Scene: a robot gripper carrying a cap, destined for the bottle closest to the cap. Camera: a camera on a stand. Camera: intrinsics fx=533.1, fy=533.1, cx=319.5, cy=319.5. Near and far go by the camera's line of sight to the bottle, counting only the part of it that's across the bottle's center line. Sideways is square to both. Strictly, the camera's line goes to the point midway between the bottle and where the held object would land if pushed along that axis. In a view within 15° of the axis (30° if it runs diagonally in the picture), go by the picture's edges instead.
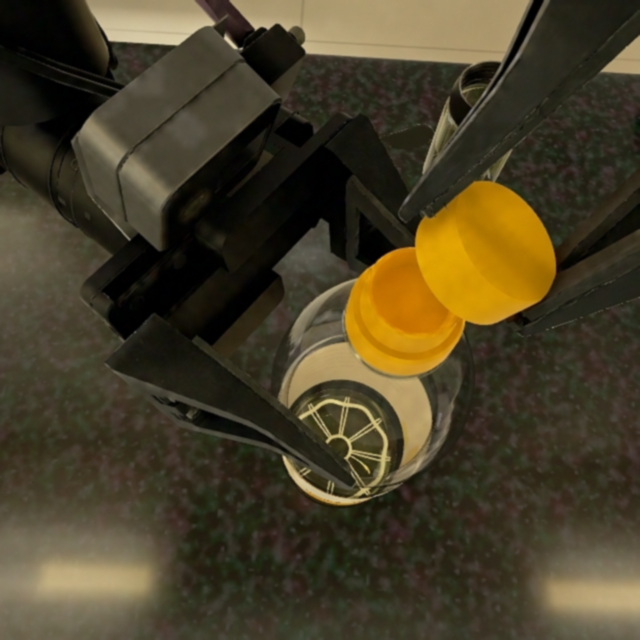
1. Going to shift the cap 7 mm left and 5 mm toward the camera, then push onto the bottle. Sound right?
Not yet. Swing the cap's rear end 21.2° left and 14.9° toward the camera, pivoting on its leading end. Then make that move, and push it straight on.
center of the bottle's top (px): (416, 290)
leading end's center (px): (466, 264)
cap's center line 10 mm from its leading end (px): (499, 244)
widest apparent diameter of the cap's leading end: 129 px
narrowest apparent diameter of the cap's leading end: 84 px
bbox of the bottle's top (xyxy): [366, 246, 466, 338]
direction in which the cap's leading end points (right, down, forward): [-0.46, 0.35, 0.82]
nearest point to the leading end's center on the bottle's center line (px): (427, 267)
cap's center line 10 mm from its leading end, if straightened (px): (480, 242)
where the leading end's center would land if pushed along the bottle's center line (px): (452, 287)
